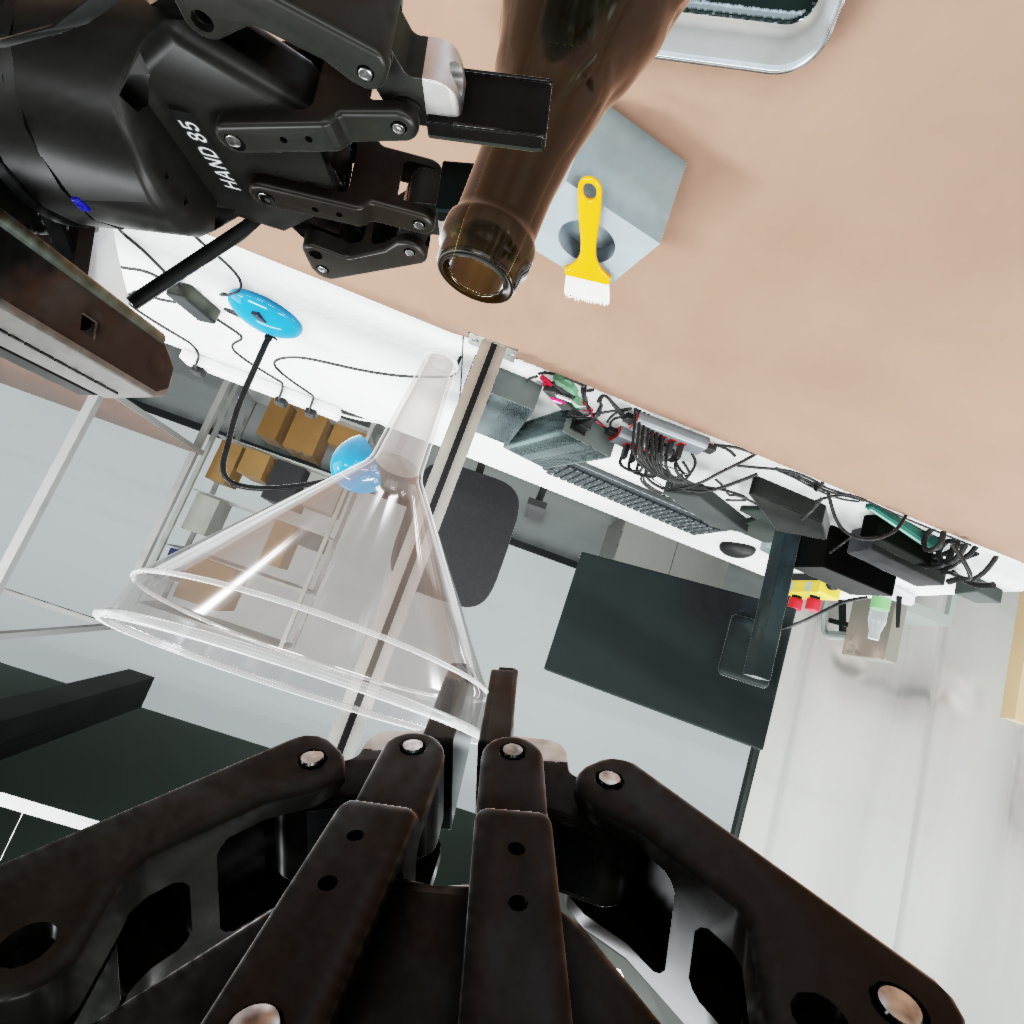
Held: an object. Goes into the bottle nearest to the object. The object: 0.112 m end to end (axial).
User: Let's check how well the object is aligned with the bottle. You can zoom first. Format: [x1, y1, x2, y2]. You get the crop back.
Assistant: [310, 150, 620, 460]
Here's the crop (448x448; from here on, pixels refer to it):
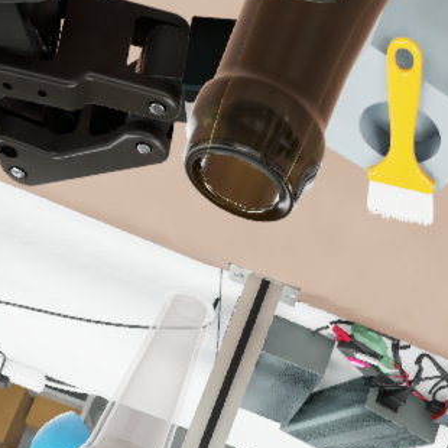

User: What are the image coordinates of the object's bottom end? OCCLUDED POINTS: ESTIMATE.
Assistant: (190, 304)

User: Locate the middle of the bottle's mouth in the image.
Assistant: (238, 185)

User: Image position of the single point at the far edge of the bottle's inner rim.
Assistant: (230, 205)

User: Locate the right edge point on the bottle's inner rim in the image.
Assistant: (277, 203)

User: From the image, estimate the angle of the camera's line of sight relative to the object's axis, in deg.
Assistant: 53

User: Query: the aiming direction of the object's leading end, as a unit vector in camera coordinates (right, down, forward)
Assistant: [0.27, -0.86, 0.42]

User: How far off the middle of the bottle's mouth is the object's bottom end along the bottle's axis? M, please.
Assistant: 0.031 m

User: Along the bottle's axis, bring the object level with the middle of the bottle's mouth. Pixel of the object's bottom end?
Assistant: (235, 190)

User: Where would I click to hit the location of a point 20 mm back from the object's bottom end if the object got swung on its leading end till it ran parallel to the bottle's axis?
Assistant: (160, 380)

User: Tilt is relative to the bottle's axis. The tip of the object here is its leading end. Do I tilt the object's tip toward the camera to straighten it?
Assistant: Yes.

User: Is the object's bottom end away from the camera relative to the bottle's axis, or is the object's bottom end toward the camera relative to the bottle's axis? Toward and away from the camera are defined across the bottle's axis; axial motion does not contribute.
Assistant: away

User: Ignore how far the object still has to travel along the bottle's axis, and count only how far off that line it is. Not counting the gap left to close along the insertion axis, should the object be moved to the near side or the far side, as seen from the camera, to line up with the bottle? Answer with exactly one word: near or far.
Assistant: near
